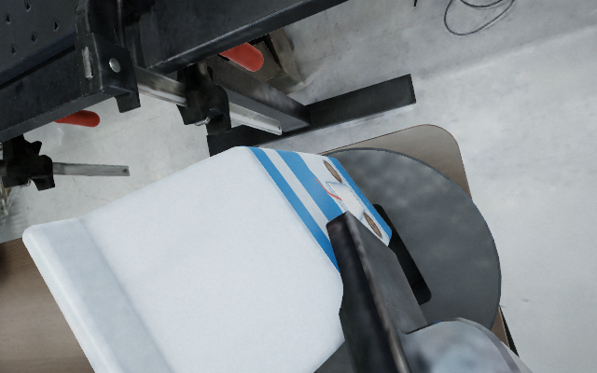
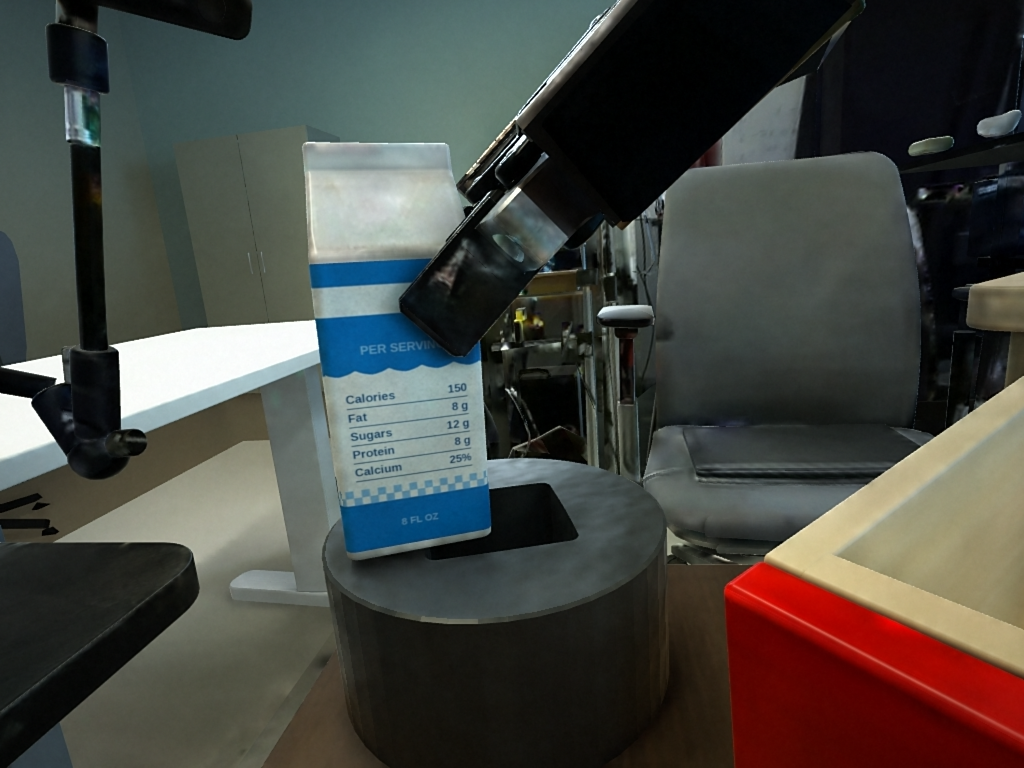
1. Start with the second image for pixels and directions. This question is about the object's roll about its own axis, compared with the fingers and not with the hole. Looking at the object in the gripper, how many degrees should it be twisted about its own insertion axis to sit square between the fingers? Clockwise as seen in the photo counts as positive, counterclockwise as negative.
4°

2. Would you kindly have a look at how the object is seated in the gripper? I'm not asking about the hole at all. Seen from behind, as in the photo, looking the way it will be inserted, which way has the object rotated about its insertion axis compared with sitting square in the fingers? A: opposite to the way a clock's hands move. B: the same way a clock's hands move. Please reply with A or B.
A

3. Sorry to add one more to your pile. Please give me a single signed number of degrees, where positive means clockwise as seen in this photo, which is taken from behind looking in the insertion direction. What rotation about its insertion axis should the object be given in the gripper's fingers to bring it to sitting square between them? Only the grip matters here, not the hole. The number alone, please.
4

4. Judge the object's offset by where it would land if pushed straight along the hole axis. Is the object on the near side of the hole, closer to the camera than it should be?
Yes

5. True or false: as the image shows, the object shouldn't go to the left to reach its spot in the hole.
True

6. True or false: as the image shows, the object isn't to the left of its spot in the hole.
False

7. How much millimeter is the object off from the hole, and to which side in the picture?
24 mm to the left

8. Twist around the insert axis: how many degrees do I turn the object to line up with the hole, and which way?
8°, clockwise
